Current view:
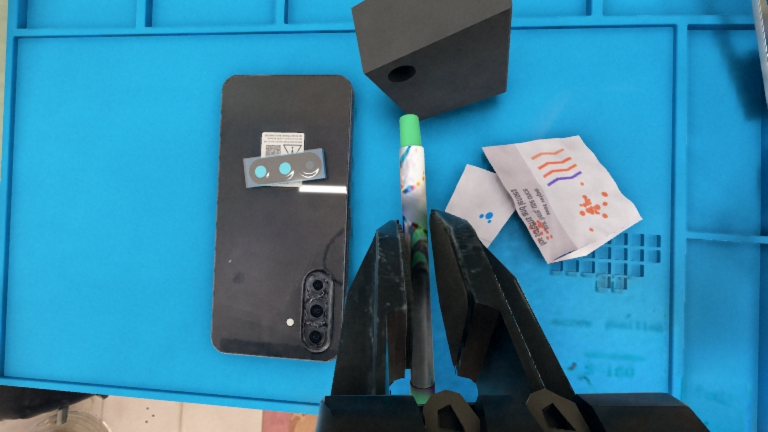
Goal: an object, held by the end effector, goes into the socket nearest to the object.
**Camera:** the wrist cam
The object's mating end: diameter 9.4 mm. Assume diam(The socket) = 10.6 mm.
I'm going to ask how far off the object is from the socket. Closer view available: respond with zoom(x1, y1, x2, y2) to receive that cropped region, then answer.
zoom(340, 20, 500, 180)
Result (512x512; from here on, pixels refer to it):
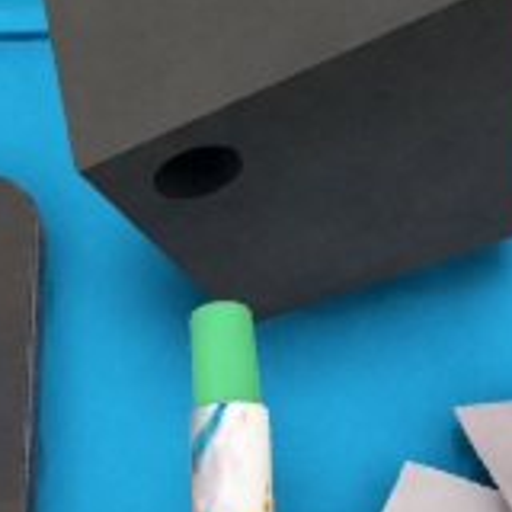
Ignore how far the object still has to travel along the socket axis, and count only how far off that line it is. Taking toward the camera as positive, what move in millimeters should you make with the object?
2 mm
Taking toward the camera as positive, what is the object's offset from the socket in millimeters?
-2 mm
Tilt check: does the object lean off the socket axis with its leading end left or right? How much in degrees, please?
right, 8.3°
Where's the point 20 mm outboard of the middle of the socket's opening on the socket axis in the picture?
(229, 341)
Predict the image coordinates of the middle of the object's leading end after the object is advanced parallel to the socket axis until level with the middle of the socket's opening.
(196, 182)
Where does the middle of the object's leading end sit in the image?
(220, 310)
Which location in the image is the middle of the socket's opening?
(197, 173)
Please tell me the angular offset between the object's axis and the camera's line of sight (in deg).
69.1°
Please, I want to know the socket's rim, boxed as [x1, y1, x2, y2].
[152, 145, 242, 199]
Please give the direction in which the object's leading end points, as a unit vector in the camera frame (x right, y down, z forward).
[-0.04, -1.00, 0.01]
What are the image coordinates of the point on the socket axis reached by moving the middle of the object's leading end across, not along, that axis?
(222, 304)
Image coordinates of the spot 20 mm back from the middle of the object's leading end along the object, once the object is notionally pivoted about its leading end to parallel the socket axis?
(252, 476)
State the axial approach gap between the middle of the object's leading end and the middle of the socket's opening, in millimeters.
16 mm
